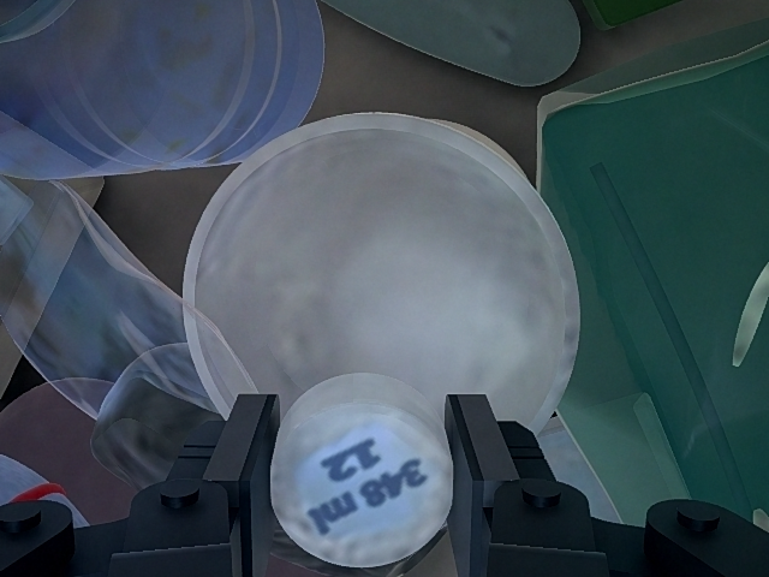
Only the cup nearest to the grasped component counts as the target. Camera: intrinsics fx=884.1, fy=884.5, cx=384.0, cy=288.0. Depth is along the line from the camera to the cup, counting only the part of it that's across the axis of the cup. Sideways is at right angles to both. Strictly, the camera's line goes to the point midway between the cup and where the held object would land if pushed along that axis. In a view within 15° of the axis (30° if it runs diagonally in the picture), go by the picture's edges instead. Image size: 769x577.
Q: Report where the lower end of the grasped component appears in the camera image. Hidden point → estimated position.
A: (361, 451)

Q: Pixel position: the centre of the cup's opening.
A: (373, 319)

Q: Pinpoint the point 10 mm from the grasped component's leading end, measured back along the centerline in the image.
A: (362, 479)

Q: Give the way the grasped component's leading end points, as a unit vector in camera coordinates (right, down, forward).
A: [-0.03, -0.27, 0.96]

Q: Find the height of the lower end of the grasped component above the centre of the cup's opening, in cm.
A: 1.3 cm

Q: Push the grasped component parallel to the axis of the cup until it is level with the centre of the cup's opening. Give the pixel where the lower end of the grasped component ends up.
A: (375, 422)

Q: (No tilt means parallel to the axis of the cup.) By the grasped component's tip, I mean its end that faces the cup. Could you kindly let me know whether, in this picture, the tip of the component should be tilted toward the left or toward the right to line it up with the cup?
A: The tip should be tilted toward the right.

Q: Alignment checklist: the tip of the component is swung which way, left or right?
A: left

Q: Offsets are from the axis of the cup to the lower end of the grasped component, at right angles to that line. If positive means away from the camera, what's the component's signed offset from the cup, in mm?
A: +18 mm

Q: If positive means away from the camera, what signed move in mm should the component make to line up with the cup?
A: -18 mm
